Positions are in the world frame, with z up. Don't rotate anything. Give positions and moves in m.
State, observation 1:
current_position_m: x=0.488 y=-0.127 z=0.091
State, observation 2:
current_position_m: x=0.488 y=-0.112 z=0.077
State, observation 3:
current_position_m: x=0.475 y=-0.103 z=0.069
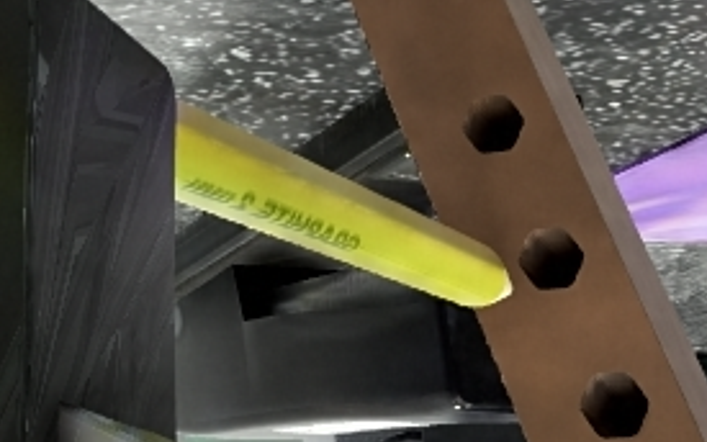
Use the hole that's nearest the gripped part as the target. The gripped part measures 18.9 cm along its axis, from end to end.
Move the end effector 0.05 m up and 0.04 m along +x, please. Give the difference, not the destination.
x=0.040 y=0.000 z=0.050
